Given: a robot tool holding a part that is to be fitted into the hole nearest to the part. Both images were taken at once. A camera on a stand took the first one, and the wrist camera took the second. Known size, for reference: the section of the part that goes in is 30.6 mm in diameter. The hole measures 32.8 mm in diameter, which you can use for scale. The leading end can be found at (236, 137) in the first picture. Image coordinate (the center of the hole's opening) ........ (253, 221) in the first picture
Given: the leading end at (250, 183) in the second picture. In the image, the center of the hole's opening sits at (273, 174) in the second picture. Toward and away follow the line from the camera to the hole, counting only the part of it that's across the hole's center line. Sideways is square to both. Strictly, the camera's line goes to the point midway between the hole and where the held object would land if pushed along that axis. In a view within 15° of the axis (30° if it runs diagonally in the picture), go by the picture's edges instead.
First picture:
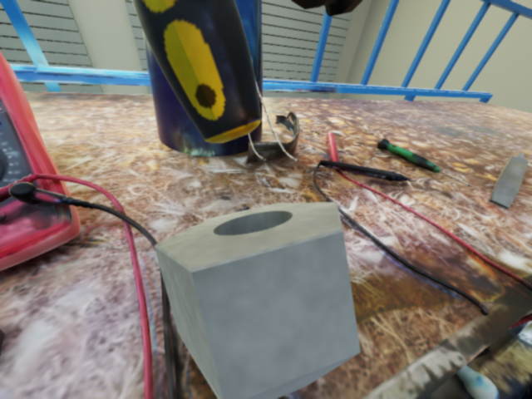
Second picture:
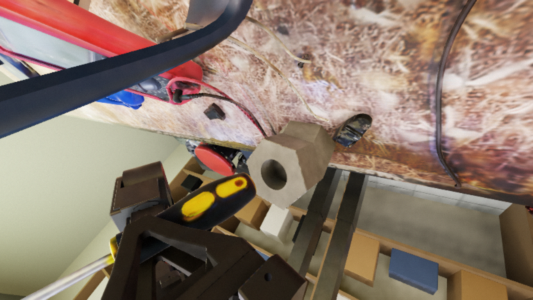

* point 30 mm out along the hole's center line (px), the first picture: (238, 148)
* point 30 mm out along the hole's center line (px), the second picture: (253, 185)
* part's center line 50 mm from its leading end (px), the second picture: (196, 212)
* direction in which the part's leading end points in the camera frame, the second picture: [0.77, -0.34, 0.54]
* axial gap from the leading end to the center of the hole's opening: 3.5 cm
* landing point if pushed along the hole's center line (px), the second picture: (273, 171)
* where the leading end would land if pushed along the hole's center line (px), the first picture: (253, 219)
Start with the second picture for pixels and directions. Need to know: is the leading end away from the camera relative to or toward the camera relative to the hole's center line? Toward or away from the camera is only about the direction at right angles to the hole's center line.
toward
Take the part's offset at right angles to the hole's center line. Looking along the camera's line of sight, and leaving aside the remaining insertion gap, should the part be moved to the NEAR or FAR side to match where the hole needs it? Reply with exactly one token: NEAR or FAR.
FAR
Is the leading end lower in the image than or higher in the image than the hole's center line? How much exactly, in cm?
higher, 0.2 cm
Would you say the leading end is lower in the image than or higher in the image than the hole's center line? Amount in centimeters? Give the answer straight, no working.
higher, 0.2 cm
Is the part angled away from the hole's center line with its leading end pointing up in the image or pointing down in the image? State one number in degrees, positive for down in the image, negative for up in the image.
-1
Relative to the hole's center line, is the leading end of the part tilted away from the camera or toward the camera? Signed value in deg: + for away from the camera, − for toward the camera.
-17
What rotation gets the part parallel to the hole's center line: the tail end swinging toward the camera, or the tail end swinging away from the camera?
toward
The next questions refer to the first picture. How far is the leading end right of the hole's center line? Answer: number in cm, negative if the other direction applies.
0.0
